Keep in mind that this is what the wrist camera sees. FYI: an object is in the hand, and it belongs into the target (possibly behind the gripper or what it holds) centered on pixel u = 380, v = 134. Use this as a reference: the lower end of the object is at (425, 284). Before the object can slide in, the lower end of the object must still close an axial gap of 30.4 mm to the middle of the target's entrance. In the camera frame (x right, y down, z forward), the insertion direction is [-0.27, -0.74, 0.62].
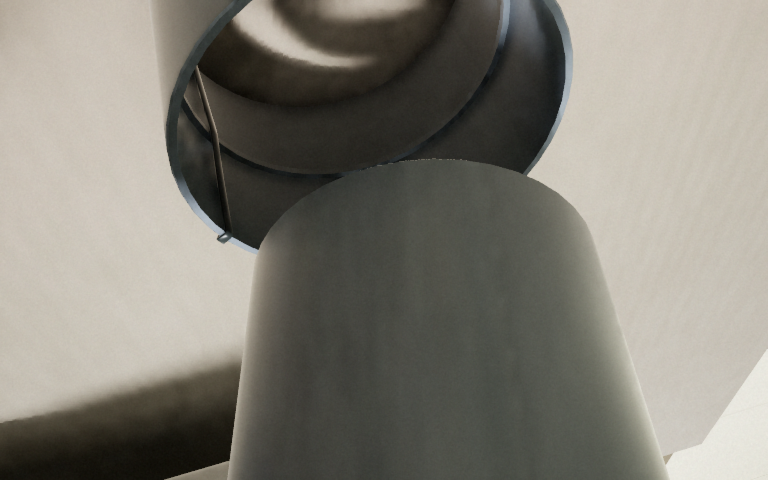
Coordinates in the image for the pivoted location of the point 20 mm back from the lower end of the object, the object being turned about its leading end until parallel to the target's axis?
(457, 365)
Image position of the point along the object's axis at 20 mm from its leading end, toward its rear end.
(432, 366)
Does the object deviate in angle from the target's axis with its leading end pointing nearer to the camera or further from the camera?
further
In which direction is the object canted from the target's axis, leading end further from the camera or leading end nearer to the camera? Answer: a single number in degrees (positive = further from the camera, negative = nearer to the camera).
7.0
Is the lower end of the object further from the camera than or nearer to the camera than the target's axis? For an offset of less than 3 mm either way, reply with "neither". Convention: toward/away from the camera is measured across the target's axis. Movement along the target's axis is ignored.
further
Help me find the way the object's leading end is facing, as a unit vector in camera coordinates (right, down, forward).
[-0.03, -0.73, 0.68]
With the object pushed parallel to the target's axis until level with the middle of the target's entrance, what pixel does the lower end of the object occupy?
(385, 183)
